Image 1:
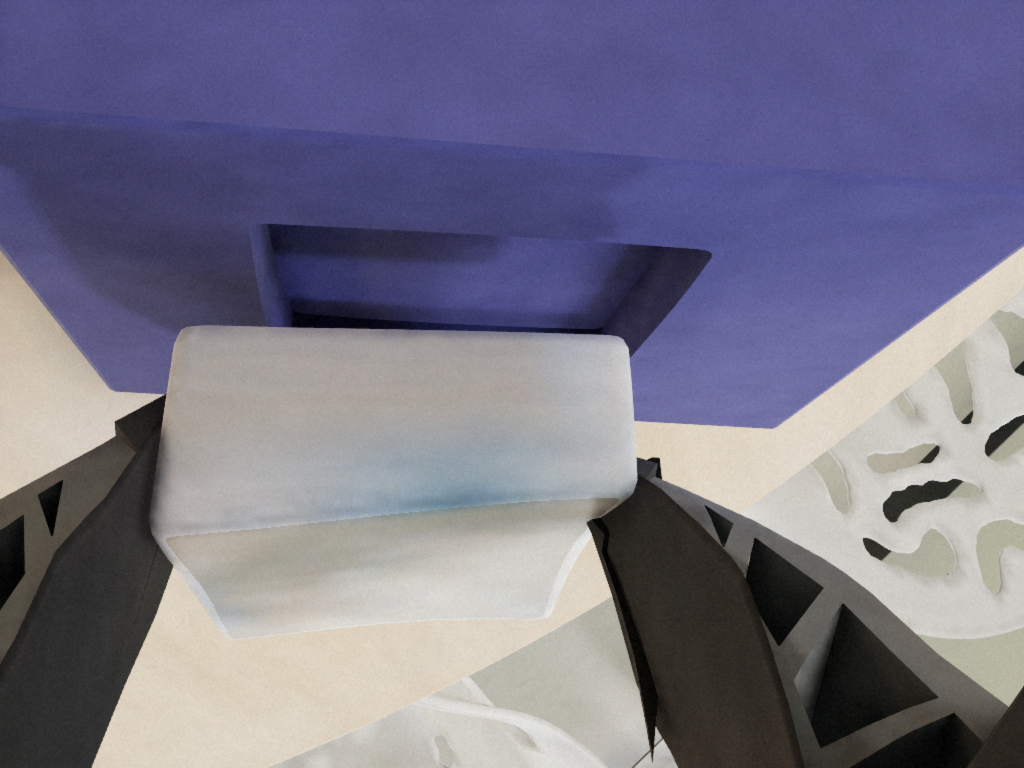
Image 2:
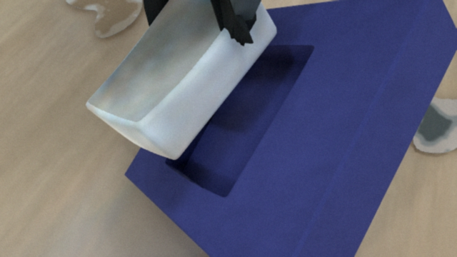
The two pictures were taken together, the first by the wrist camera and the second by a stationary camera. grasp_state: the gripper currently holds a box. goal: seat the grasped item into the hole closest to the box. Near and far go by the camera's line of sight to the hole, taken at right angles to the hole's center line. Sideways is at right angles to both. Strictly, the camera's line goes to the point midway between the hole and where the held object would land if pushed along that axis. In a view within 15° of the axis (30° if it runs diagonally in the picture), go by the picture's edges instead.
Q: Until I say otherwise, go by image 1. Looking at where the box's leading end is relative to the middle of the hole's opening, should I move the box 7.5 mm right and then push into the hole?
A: No. Swing the box's rear end 9 degrees away from the camera, pivoting on its leading end. Then make that move, and slide it straight in.
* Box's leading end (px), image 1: [401, 428]
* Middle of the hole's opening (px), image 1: [461, 324]
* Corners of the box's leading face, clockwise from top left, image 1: [168, 312], [629, 329], [561, 507], [235, 499]
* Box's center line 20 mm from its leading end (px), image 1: [396, 573]
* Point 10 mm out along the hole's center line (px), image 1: [458, 394]
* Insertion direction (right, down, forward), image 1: [0.03, -0.96, 0.27]
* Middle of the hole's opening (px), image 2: [230, 111]
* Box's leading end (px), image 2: [195, 89]
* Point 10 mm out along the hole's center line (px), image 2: [213, 98]
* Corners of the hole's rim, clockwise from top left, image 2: [232, 44], [316, 45], [226, 206], [162, 163]
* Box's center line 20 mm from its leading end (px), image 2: [161, 53]
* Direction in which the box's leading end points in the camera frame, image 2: [0.58, 0.60, 0.55]
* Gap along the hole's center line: 15.1 mm
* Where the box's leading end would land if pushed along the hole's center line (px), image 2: [220, 108]
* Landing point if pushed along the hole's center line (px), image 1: [407, 320]
